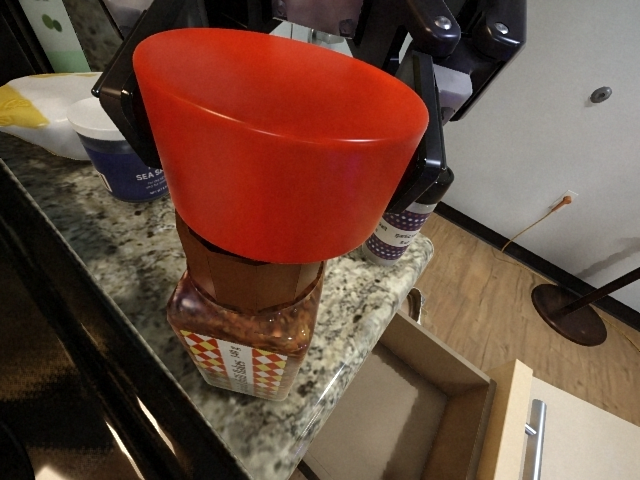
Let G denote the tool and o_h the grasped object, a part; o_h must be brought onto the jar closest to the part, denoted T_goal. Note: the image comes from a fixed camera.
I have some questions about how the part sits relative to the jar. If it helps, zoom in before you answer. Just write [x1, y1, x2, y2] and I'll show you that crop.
[60, 0, 430, 370]
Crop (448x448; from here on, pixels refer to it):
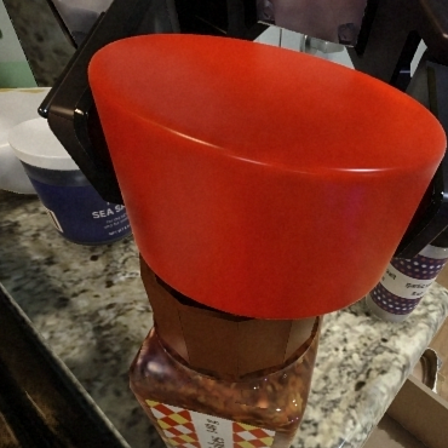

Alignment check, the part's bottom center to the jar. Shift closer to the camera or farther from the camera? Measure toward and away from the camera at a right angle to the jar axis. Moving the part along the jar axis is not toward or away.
Farther

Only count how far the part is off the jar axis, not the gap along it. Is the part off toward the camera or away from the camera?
toward the camera

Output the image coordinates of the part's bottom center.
(270, 227)

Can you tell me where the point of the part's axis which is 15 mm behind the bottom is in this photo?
(277, 164)

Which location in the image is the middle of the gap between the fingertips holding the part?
(264, 224)

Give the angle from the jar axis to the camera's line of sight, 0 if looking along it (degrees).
49.2

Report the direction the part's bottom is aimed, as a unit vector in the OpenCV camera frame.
[-0.20, 0.66, 0.73]

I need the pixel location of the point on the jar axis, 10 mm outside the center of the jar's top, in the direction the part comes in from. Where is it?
(241, 213)

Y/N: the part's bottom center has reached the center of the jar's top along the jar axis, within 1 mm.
No

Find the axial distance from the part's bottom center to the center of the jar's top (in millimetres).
11

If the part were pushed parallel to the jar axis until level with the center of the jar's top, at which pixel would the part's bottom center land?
(267, 261)

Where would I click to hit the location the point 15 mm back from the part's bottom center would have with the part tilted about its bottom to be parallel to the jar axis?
(276, 164)
